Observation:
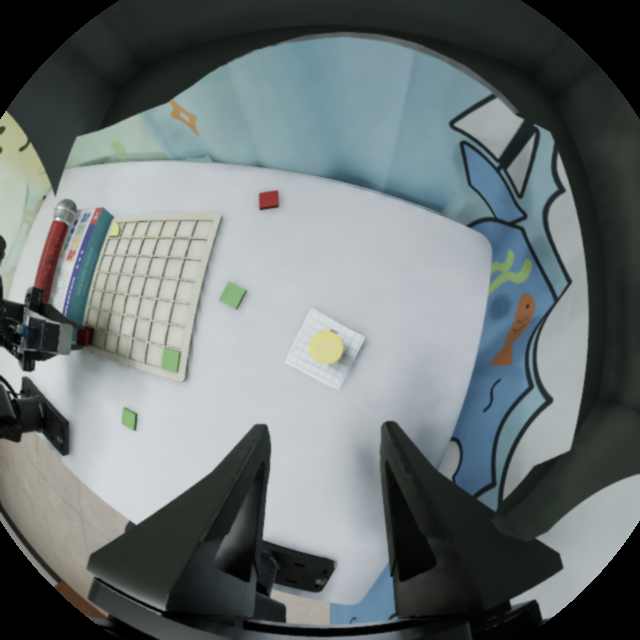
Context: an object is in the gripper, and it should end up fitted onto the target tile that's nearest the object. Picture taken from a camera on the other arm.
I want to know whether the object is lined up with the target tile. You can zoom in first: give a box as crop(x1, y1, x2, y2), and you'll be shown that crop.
crop(50, 290, 150, 390)
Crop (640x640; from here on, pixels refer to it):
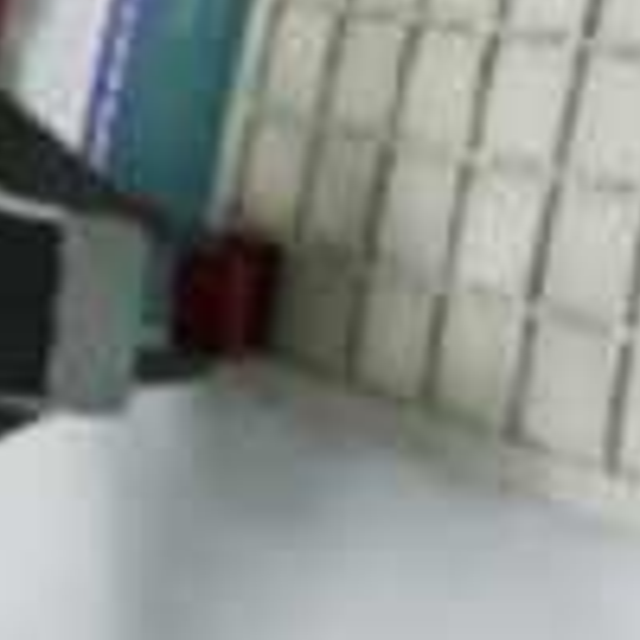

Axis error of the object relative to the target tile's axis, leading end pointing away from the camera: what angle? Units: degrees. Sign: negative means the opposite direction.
2

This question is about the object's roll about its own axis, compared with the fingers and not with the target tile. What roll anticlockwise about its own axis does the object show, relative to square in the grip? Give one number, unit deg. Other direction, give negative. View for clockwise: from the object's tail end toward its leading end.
2

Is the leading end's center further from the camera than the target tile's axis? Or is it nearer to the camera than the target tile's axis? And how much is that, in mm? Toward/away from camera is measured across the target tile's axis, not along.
Hard to tell from this view: probably between 13.0 mm nearer and 1.0 mm nearer. A closer look or another angle would help.
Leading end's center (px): [216, 305]
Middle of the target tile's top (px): [237, 290]
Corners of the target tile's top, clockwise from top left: [218, 230], [274, 245], [259, 353], [203, 334]
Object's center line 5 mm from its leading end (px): [201, 303]
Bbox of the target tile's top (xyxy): [203, 230, 274, 353]
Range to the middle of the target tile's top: 45.0 cm
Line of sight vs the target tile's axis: 53°
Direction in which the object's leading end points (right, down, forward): [-0.01, 0.14, 0.99]
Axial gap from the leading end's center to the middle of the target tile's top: 11.8 mm
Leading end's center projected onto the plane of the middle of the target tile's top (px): [251, 310]
